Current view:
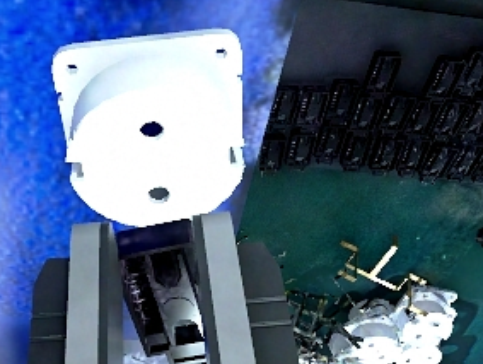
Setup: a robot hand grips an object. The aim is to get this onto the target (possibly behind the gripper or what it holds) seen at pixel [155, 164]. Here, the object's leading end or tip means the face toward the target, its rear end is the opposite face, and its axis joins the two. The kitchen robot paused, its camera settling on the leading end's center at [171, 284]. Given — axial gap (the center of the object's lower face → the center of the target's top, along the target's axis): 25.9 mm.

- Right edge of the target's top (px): [246, 157]
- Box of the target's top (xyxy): [66, 90, 243, 228]
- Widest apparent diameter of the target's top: 177 px
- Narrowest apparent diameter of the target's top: 138 px
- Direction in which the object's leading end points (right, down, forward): [0.04, -0.54, 0.84]
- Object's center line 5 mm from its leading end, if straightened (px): [173, 303]
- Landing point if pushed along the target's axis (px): [164, 201]

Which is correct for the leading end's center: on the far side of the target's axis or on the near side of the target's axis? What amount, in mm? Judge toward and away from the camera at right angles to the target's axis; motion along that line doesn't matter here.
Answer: 12 mm to the far side

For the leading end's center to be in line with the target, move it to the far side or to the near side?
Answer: Near side

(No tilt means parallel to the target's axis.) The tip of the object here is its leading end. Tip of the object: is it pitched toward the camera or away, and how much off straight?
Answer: Away, 4.9°

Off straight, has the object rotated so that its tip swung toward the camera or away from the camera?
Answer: Away from the camera
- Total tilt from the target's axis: 5.1°
